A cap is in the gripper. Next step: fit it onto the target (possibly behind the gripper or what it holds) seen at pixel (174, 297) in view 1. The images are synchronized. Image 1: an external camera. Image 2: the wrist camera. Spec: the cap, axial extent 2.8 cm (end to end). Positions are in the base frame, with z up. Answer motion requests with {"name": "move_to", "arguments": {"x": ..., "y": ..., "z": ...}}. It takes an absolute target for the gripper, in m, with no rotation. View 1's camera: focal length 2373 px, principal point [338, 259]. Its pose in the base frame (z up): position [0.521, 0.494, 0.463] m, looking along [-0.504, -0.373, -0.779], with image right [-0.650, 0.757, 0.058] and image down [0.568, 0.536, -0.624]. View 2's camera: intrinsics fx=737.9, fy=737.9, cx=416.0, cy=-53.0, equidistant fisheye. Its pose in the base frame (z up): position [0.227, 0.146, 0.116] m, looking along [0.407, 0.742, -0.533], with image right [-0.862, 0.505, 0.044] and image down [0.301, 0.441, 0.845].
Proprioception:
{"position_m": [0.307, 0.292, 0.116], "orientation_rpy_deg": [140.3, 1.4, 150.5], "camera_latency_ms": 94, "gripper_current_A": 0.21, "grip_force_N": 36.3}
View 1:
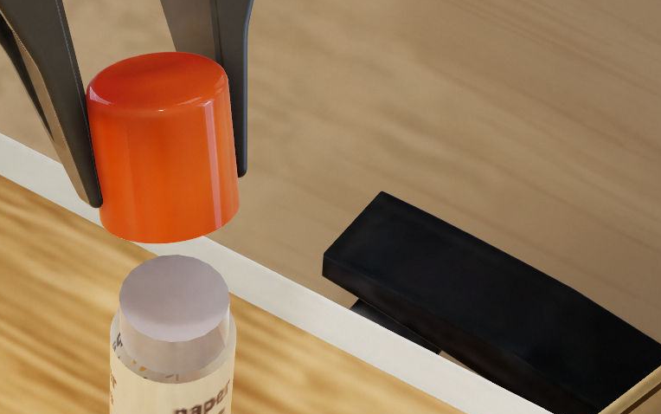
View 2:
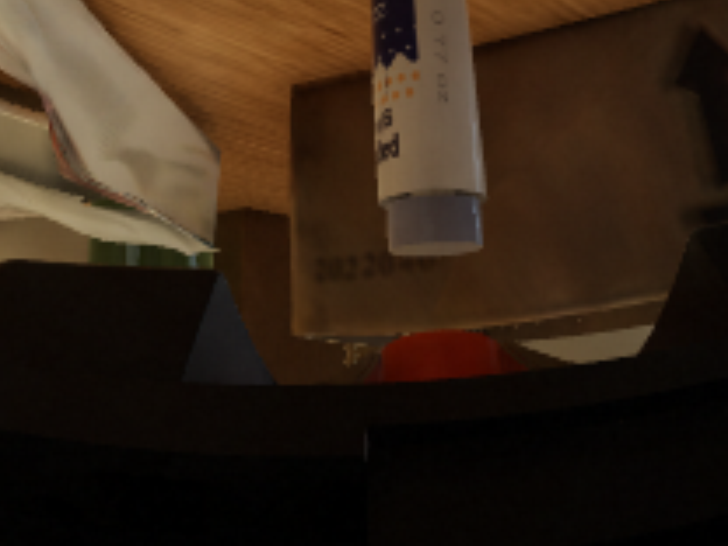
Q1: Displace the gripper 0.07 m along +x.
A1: {"name": "move_to", "arguments": {"x": 0.377, "y": 0.292, "z": 0.116}}
